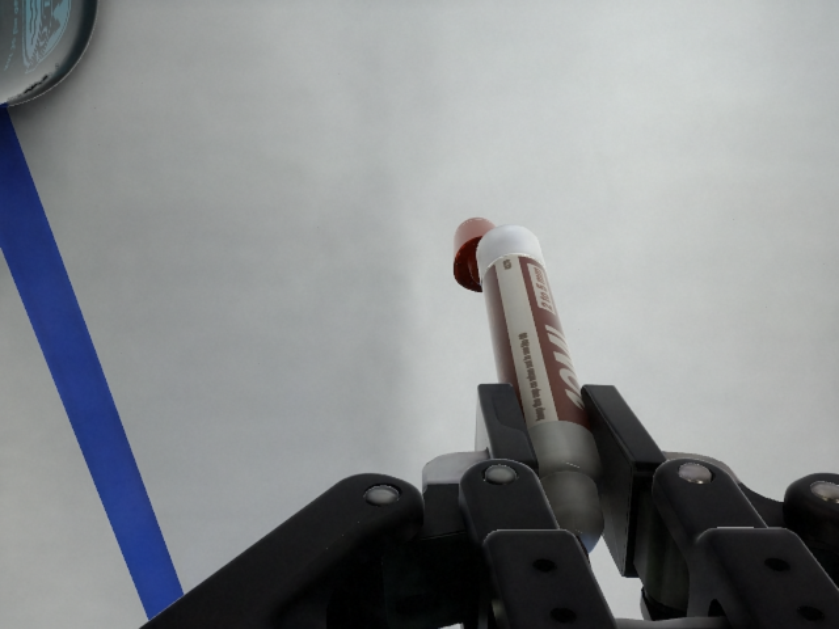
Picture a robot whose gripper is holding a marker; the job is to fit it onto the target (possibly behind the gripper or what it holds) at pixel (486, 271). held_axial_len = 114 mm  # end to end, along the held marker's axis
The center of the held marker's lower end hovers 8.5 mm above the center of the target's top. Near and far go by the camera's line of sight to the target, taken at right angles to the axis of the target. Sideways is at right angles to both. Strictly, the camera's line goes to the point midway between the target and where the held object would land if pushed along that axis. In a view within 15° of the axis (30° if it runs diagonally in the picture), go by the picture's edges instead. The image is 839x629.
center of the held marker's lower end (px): (507, 252)
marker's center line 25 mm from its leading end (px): (518, 300)
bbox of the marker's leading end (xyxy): [476, 223, 539, 279]
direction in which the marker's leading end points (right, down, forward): [-0.02, -0.55, 0.83]
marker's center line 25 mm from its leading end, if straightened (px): (521, 287)
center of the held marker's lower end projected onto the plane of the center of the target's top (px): (503, 241)

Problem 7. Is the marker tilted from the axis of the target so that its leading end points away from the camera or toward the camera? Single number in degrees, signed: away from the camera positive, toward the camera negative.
-7.6

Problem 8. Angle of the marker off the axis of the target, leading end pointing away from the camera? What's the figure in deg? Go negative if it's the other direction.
-7.6

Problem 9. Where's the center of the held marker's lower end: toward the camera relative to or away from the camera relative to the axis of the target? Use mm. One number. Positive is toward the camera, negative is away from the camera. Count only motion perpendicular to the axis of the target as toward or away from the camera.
7
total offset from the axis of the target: 10 mm
